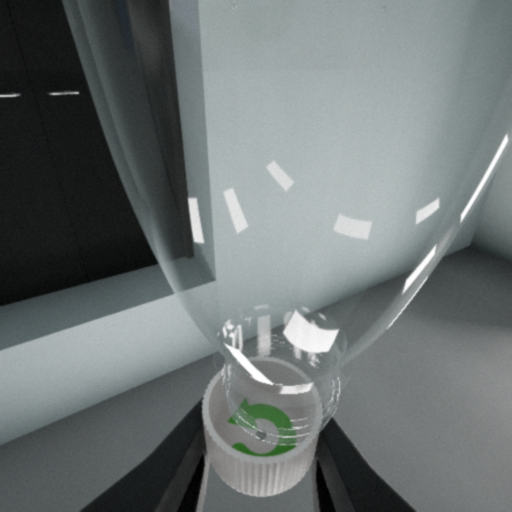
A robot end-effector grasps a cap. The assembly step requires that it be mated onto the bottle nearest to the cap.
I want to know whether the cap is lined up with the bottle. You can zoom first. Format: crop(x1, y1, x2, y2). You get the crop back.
crop(80, 232, 360, 512)
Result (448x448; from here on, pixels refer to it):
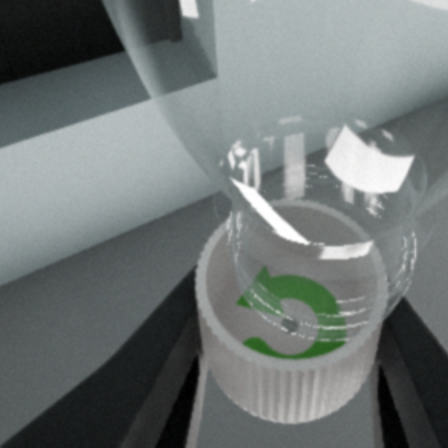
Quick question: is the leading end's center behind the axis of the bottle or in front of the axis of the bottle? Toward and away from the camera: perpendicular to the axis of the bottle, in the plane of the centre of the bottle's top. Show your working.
Leading end at (291, 272), bottle at (319, 261)
Gap along the axis ≈ 2.0 mm
Pushed straight on, it lands at (291, 264)
Its miss has a component of 4.8 px toward the viewer
Scale that way ≈ 5.25 px/mm
Offset = 4.8 / 5.25 = 0.9 mm
=> in front
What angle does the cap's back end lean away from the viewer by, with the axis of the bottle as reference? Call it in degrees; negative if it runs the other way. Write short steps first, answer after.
Leading end at (291, 272)
10 mm back along its center line: (290, 308)
If it were straight, that would be at (290, 309)
The difference has a component of 1.1 px away from the viewer
At about 5.35 px/mm, that's 1.1 / 5.35 = 0.2 mm
Its back end leans asin(0.2 / 10) = 1° that way, so its leading end points toward the viewer
=> 1
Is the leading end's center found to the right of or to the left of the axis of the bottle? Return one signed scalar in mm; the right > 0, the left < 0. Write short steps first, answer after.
Leading end at (291, 272), bottle at (319, 261)
Gap along the axis ≈ 2.0 mm
Pushed straight on, it lands at (291, 264)
Its miss has a component of 27.7 px to the left
Scale that way ≈ 6.14 px/mm
Offset = 27.7 / 6.14 = 4.5 mm
=> -4.5
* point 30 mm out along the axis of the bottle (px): (313, 364)
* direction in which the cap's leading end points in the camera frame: [0.02, -0.85, -0.52]
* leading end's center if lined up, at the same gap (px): (319, 269)
